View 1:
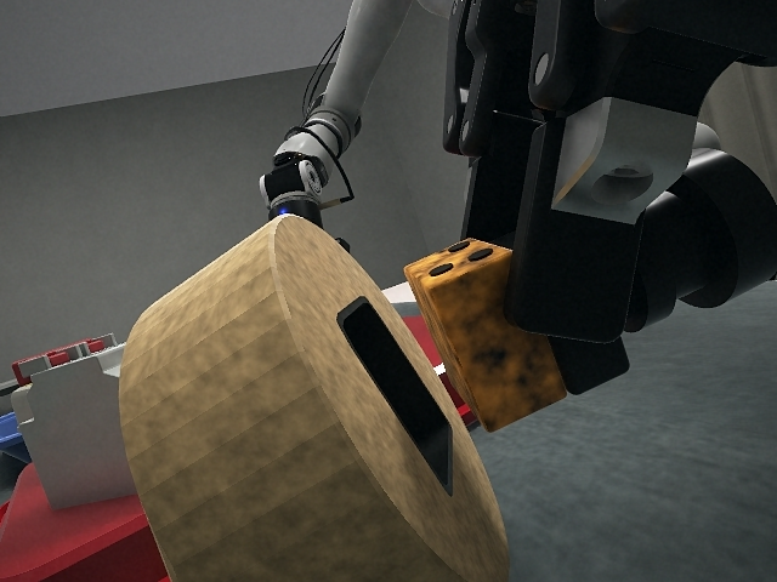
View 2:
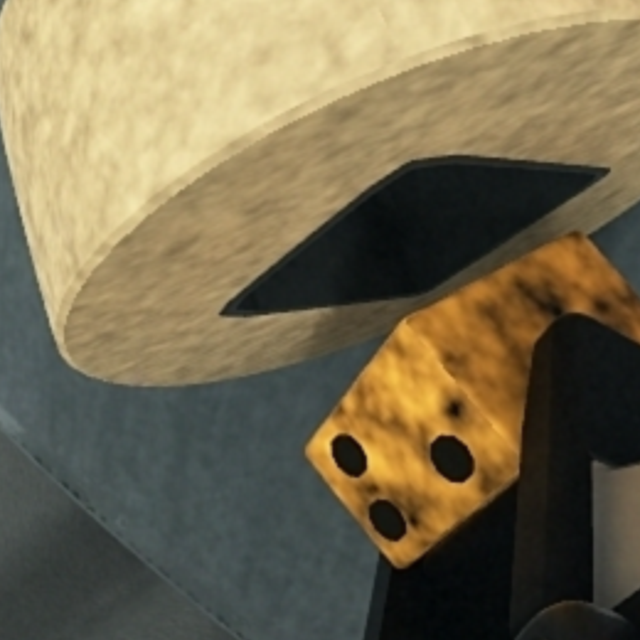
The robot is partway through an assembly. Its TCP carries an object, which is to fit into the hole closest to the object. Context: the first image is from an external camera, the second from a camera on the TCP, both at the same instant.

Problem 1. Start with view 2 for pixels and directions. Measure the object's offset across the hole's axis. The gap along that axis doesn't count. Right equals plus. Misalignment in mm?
-2.3 mm
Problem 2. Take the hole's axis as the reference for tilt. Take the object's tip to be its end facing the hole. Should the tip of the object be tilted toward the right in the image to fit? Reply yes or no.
yes
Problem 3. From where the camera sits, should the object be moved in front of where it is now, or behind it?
behind
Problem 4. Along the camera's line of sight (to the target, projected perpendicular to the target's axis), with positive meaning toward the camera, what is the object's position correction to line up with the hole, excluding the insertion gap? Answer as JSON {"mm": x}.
{"mm": -1.5}
